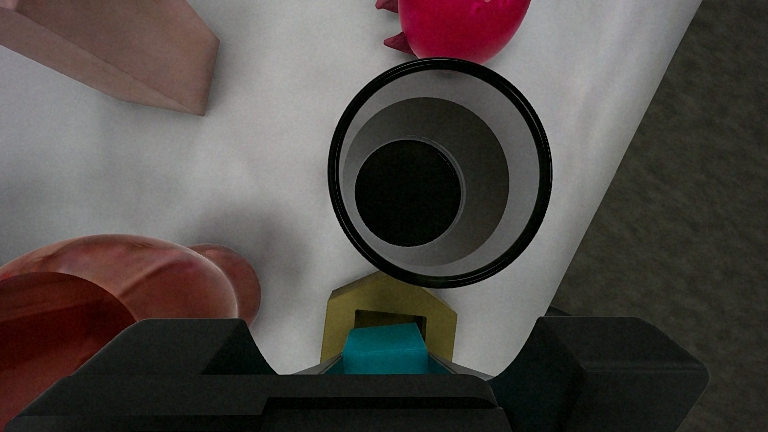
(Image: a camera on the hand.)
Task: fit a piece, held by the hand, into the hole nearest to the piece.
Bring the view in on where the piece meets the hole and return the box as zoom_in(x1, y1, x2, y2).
zoom_in(280, 262, 450, 432)
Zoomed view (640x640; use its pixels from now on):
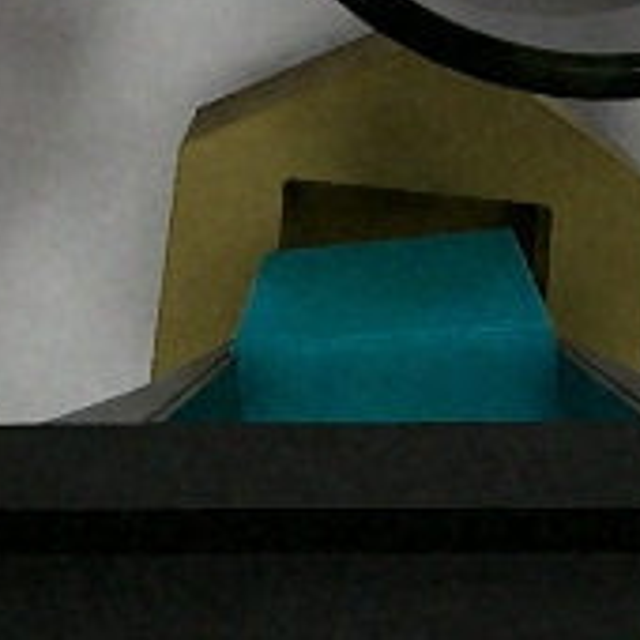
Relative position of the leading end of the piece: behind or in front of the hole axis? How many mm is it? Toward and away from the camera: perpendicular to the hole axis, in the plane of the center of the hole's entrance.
behind, 4.5 mm
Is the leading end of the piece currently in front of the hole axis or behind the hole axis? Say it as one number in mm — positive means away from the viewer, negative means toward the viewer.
4.5
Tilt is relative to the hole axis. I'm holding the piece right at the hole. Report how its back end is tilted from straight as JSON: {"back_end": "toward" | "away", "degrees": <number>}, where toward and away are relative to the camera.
{"back_end": "toward", "degrees": 4.3}
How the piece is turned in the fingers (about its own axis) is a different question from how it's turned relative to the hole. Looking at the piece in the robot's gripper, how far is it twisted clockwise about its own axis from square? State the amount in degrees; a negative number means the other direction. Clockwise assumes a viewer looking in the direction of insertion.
-4.6
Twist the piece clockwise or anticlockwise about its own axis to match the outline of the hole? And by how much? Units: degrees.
clockwise, 11.6 deg
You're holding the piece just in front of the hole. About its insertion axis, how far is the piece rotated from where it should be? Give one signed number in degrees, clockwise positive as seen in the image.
-11.6°
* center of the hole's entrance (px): (410, 316)
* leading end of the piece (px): (403, 354)
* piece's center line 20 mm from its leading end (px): (409, 413)
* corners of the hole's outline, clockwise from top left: (285, 177), (564, 206), (533, 453), (254, 429)
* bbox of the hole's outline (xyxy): [254, 177, 564, 453]
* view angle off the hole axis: 26.5 deg
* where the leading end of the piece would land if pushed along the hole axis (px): (401, 344)
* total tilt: 4.4 deg
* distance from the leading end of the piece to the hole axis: 5.0 mm
